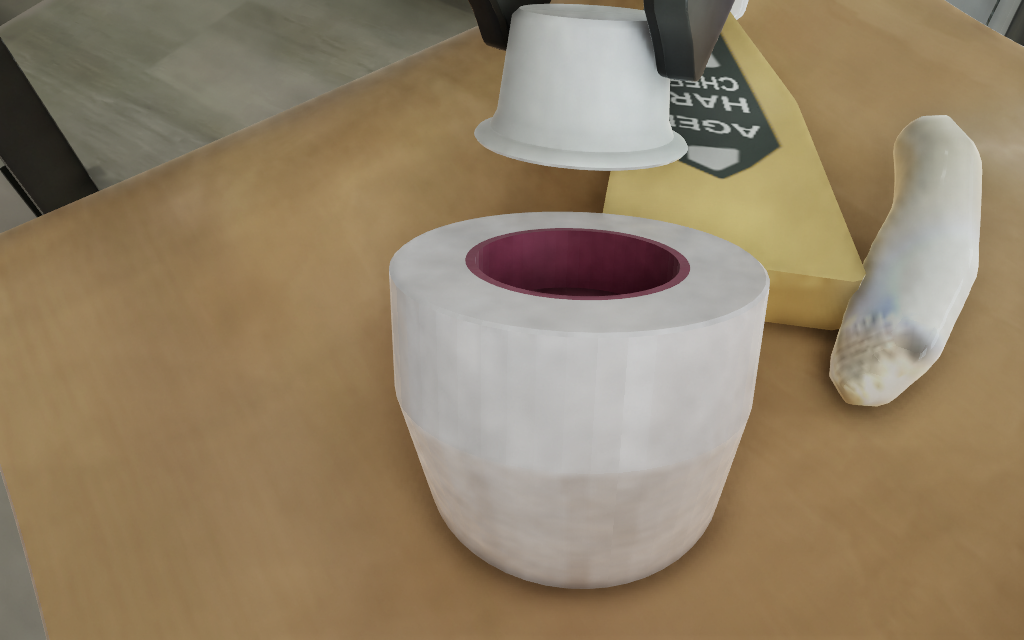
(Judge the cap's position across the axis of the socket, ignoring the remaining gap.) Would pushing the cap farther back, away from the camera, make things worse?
No
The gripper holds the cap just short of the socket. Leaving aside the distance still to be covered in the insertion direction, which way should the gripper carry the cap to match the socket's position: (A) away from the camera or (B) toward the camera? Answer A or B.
A
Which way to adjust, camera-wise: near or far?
Far.
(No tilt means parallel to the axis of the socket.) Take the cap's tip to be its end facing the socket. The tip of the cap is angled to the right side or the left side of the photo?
It is angled to the left side.
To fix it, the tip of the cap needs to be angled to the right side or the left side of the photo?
It needs to be angled to the right side.
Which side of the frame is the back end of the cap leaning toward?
Right
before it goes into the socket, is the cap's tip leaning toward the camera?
no
